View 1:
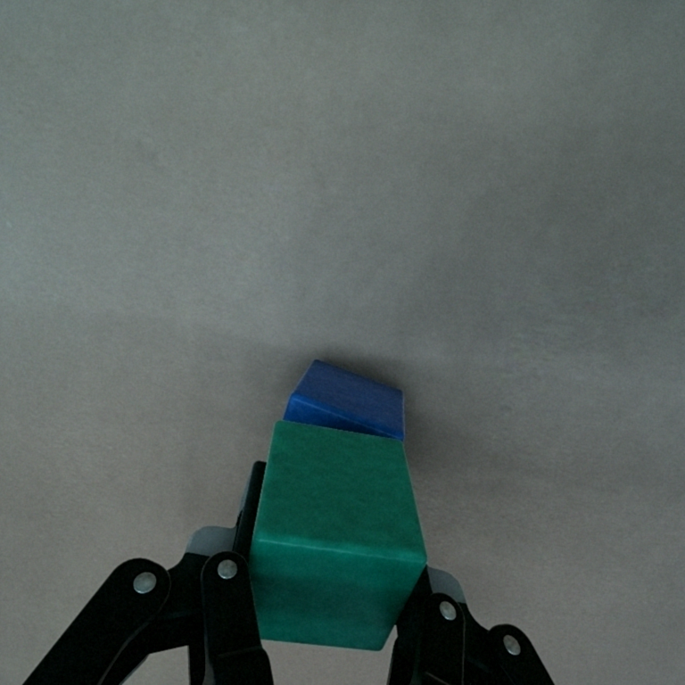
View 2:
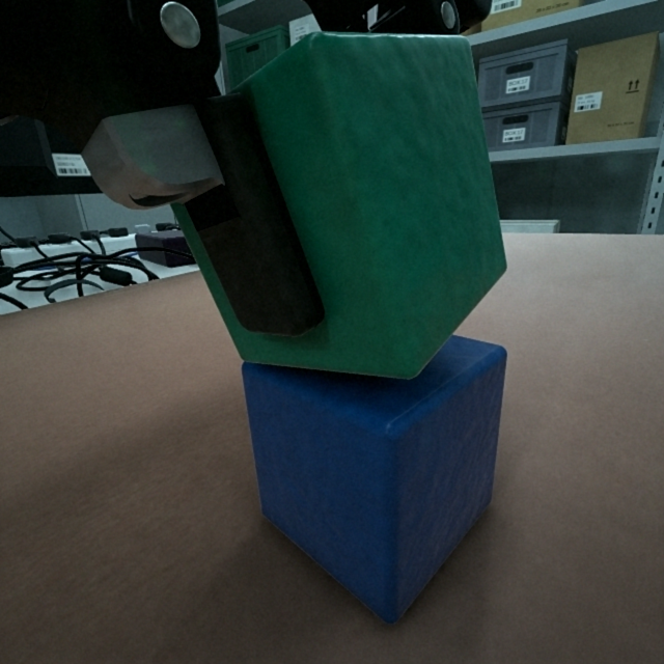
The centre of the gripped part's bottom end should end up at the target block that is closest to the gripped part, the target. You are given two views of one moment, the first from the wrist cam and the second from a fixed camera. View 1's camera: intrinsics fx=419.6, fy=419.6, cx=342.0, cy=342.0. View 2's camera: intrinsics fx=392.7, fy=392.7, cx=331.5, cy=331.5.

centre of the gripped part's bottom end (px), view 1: (327, 474)
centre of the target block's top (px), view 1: (329, 463)
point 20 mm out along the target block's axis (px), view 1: (321, 491)
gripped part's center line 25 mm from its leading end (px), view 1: (326, 528)
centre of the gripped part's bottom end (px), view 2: (374, 319)
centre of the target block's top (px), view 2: (373, 352)
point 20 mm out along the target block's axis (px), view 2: (372, 274)
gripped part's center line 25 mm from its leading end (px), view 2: (343, 218)
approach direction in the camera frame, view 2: [0.05, 0.94, 0.34]
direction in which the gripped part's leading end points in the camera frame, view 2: [0.31, 0.88, 0.35]
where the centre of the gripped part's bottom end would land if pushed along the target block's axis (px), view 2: (374, 353)
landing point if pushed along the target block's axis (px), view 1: (330, 462)
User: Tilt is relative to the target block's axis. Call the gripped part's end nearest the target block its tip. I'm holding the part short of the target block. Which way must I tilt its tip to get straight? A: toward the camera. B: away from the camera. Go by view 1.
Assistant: B
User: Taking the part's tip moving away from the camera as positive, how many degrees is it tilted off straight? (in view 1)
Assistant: -10.6°
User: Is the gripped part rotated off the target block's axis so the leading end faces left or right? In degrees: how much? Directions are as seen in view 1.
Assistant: 11.4° left
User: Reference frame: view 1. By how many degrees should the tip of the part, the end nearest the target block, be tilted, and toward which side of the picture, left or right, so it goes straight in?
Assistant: 11.4° to the right
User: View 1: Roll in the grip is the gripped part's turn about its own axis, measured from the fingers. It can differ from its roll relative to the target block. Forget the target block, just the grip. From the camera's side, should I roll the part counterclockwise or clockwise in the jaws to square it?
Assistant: clockwise
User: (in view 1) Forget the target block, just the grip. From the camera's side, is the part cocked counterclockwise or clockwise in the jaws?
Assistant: counterclockwise
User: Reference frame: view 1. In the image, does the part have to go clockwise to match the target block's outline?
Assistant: Yes.
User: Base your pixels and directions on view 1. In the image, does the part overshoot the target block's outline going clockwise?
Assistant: No.
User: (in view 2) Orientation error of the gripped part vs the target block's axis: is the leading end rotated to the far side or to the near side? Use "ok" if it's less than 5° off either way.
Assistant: ok
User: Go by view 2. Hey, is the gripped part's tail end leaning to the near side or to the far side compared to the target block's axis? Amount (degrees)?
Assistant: 3.3° to the near side
